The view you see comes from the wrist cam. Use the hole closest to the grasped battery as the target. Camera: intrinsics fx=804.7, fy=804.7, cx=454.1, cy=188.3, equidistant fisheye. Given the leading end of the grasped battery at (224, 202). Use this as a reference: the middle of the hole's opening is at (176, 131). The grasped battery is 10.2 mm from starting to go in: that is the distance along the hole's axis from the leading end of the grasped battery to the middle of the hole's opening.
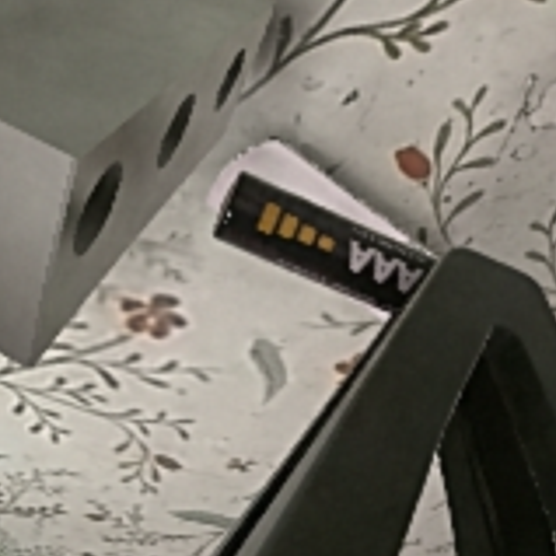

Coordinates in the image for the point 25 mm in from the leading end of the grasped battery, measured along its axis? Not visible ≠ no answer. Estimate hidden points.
(383, 272)
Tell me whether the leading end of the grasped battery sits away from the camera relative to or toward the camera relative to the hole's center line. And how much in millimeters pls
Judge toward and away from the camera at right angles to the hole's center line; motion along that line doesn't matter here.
Hard to tell from this view: somewhere between 1.0 mm toward and 9.0 mm away. I'd look again from closer, or from another side.
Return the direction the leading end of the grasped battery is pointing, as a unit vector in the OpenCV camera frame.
[-0.85, -0.41, -0.32]
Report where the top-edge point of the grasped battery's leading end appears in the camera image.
(239, 167)
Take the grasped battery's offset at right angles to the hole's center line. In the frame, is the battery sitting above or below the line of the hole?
Below
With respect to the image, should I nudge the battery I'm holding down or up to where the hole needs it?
up
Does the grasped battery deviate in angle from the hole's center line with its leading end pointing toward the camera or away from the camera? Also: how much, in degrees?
toward, 11°
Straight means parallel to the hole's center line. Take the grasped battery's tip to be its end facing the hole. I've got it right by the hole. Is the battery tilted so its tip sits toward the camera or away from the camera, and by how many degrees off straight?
Tip toward the camera, 11°
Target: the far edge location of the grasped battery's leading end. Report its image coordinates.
(222, 200)
